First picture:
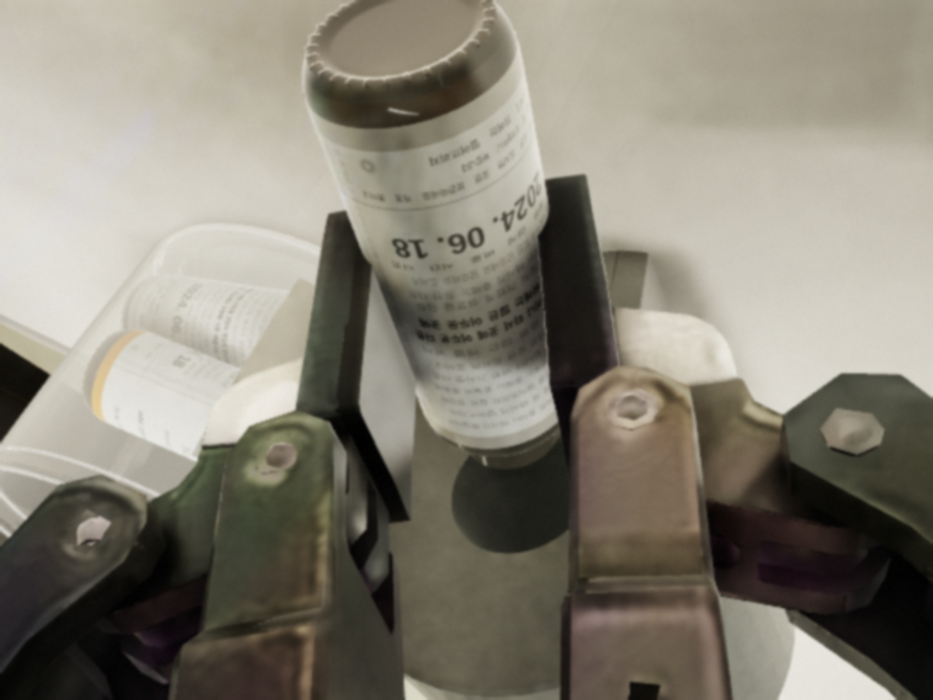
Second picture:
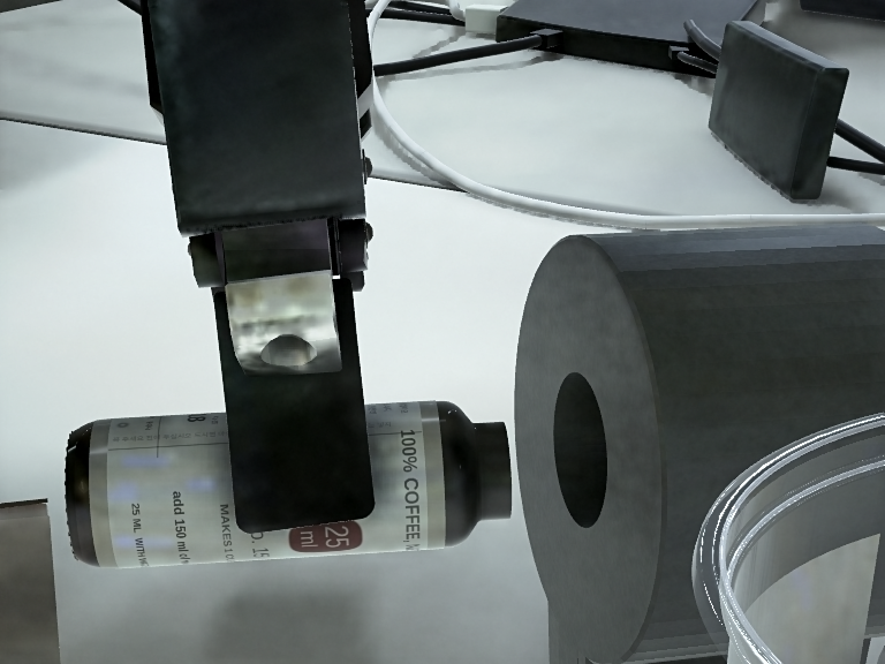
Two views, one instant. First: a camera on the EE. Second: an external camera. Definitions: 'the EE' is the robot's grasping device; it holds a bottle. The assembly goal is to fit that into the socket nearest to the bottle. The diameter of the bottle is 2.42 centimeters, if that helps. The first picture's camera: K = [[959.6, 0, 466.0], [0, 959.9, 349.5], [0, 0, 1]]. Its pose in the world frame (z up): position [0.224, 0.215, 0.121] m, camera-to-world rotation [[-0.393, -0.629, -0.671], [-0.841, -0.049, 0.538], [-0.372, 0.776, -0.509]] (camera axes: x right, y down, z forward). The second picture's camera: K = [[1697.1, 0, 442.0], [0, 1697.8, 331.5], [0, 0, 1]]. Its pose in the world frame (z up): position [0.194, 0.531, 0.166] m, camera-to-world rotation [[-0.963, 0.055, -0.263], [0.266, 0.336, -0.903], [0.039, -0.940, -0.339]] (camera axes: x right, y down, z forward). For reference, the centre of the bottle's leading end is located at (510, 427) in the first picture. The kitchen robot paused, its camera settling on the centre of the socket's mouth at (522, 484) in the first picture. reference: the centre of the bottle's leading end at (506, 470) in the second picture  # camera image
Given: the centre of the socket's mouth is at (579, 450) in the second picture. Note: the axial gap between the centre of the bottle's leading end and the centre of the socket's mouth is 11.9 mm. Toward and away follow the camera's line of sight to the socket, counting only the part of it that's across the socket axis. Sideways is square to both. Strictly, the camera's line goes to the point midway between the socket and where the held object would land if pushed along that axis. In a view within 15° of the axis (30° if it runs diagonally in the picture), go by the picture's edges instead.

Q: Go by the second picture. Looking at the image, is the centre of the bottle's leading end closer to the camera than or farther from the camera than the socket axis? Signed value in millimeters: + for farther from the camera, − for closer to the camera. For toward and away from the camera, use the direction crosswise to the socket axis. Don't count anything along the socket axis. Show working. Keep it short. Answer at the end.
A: The second picture: leading end at (506, 470), socket at (579, 450)
The first picture: leading end at (510, 427), socket at (522, 484)
Let g be the gap along the axis, d the offset away from the second picture's camera, and s the offset downward in the second picture
s ≈ 2.4 mm
In the second picture it looks 12.2 mm out along the axis: 0.94 g + 0.33 d = 12.2
In the first picture it looks 3.5 mm across the axis (right is positive): 0.92 d + 0.4 s = 3.5
Solving: g = 12.0 mm, d = 2.8 mm
Answer: 2.8
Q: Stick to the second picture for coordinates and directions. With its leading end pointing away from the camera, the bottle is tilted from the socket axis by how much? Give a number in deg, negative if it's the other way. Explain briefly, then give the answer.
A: If it were straight, the bottle would be seen about 73° from end-on
It's seen about 84° from end-on
Its tail end leans 84 - 73 = 11° farther from the camera, so its leading end points closer to the camera
Answer: -11
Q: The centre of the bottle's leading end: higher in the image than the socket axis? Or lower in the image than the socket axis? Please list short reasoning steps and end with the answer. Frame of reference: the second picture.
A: Leading end at (506, 470), socket at (579, 450)
Gap along the axis ≈ 11.9 mm
Pushed straight in, it lands at (574, 464)
Its miss has a component of 14.4 px down in the image
Scale that way ≈ 6.07 px/mm
Offset = 14.4 / 6.07 = 2.4 mm
Answer: lower
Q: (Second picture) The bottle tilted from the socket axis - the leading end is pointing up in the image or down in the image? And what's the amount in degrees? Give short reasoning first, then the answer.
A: Leading end at (506, 470)
50 mm back along its center line: (199, 488)
If it were straight, that would be at (201, 494)
The difference has a component of 6.2 px up in the image
At about 6.3 px/mm, that's 6.2 / 6.3 = 1.0 mm
Its tail end leans asin(1.0 / 50) = 1° that way, so its leading end points down in the image
Answer: down, 1°
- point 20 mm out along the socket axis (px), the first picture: (475, 413)
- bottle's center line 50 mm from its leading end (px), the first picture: (441, 177)
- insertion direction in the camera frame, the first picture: [0.39, 0.63, 0.67]
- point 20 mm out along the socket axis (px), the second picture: (462, 459)
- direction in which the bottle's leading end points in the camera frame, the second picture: [1.00, -0.05, 0.06]
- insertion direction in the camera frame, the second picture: [0.96, -0.05, 0.26]
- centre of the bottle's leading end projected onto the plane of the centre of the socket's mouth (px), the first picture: (536, 468)
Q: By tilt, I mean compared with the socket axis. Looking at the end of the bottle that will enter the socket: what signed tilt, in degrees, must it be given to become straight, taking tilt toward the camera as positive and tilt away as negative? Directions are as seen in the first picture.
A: 5°
